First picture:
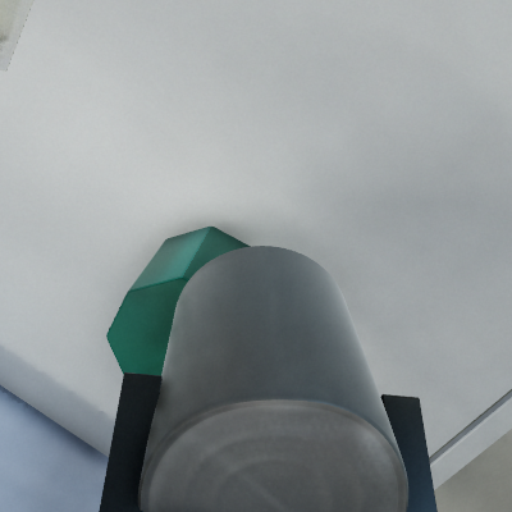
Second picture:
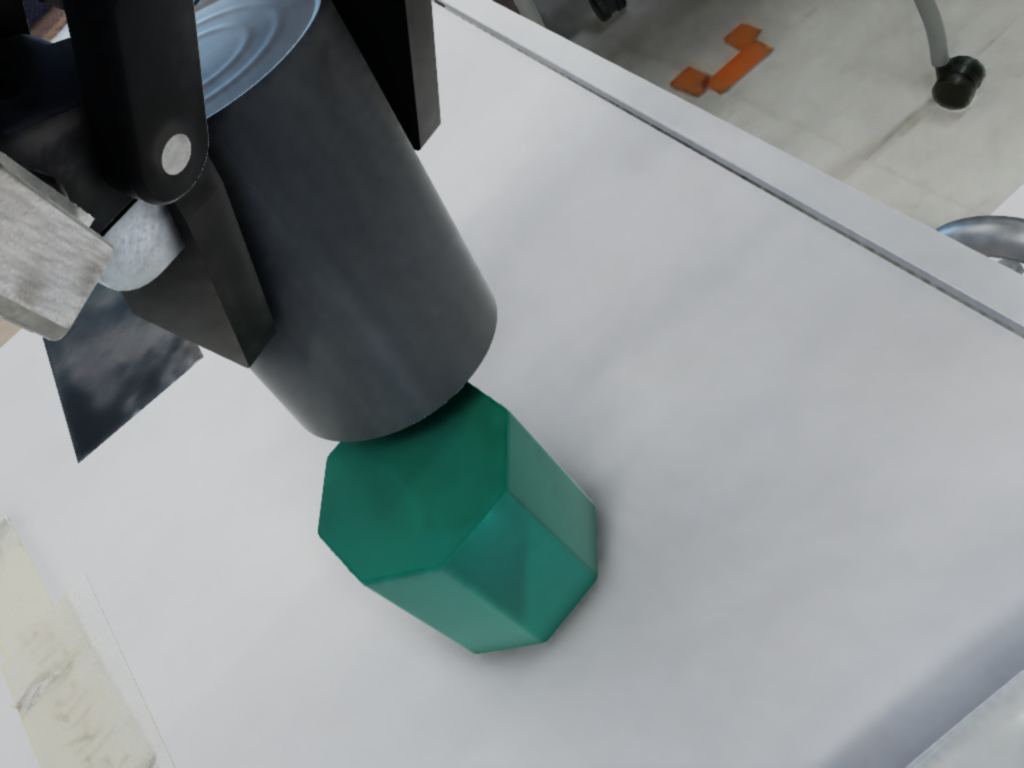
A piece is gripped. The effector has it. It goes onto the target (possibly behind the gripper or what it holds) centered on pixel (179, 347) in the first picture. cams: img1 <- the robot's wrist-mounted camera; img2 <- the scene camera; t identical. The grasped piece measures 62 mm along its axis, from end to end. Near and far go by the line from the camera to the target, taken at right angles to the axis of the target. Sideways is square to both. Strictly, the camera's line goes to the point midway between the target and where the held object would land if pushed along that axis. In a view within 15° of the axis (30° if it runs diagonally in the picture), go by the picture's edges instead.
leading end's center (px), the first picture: x=260, y=325
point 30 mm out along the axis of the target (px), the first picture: x=148, y=413
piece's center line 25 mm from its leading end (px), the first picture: x=264, y=381
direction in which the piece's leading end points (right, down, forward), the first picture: [0.00, -0.43, 0.90]
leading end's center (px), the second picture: x=393, y=351
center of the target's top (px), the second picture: x=409, y=472
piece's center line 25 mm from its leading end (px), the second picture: x=323, y=253
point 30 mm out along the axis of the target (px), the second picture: x=304, y=384
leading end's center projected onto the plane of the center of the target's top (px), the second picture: x=404, y=363
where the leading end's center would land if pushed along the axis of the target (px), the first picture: x=262, y=317
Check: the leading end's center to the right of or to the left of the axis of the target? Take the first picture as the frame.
right
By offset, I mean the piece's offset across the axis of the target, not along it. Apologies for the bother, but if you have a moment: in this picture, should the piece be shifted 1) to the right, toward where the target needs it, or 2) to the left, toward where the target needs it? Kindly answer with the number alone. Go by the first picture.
2
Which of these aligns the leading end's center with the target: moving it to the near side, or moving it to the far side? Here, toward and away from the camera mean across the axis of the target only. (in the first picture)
far side
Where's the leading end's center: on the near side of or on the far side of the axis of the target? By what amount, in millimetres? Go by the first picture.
near side, 16.9 mm
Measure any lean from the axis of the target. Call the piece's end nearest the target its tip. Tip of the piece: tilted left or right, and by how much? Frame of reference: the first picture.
Left by 8°
